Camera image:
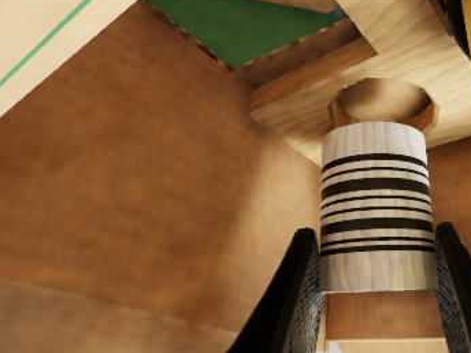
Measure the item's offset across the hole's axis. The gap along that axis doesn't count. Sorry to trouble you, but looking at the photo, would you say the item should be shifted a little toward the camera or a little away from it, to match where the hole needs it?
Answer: away
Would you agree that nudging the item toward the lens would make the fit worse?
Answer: Yes
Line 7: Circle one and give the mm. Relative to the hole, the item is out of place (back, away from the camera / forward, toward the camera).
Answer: Forward, toward the camera, 4 mm
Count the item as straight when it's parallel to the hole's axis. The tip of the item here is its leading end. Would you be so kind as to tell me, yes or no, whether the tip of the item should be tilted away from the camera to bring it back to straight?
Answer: Yes
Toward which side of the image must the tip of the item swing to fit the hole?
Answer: Right
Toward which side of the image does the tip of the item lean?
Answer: Left
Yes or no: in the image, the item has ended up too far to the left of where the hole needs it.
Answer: Yes
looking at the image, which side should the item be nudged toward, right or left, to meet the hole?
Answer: right
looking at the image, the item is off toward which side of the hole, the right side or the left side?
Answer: the left side
